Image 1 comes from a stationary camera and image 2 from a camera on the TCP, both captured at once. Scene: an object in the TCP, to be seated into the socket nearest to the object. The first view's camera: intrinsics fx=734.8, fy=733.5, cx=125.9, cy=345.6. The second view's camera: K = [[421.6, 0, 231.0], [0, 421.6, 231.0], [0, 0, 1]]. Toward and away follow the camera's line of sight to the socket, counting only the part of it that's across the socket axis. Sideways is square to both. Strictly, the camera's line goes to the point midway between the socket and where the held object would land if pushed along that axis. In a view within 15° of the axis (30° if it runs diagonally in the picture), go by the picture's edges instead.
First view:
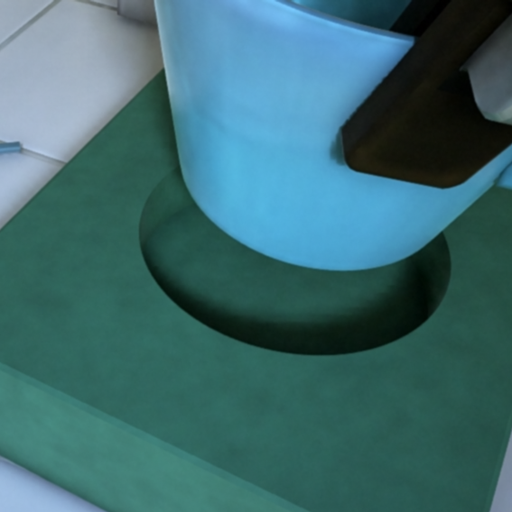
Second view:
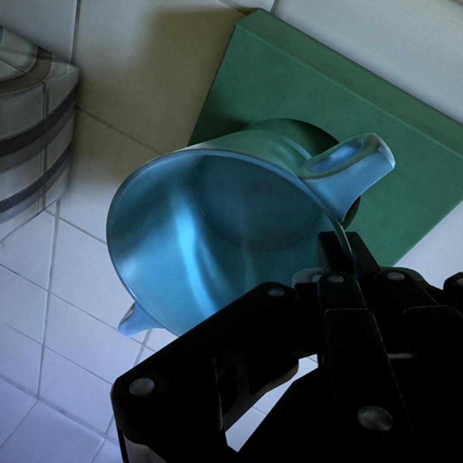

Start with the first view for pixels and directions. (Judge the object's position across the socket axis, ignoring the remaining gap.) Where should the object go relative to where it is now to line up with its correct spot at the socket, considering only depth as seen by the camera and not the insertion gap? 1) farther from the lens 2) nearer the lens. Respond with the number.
2
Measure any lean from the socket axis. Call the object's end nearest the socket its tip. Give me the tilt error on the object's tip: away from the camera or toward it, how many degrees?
Away from the camera, 3°
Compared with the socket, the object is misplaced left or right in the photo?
Right
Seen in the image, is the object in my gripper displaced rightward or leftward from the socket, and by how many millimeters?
Rightward, 0.8 mm
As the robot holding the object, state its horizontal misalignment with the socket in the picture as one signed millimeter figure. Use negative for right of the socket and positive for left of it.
-0.8 mm
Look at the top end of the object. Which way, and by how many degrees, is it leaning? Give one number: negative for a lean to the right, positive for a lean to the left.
-4°
